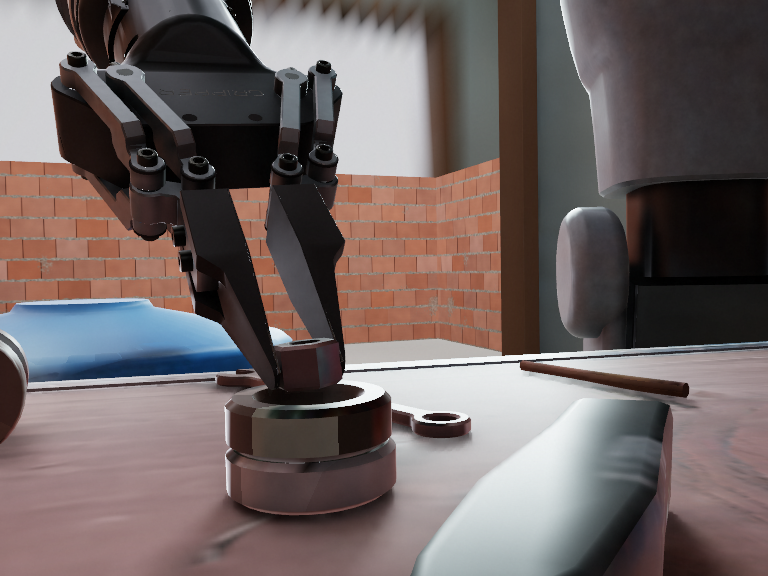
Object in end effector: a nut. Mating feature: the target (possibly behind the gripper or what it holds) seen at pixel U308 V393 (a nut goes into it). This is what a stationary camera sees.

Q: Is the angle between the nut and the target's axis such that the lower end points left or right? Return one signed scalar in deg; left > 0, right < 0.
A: -5
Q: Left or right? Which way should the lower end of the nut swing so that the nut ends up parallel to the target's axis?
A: left
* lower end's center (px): (309, 385)
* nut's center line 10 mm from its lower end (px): (304, 342)
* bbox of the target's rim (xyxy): [253, 383, 363, 405]
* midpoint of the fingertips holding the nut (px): (314, 378)
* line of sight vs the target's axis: 79°
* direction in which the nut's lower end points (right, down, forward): [0.11, 0.99, 0.03]
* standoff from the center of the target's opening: 1.9 mm
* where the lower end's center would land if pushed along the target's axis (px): (309, 393)
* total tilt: 5°
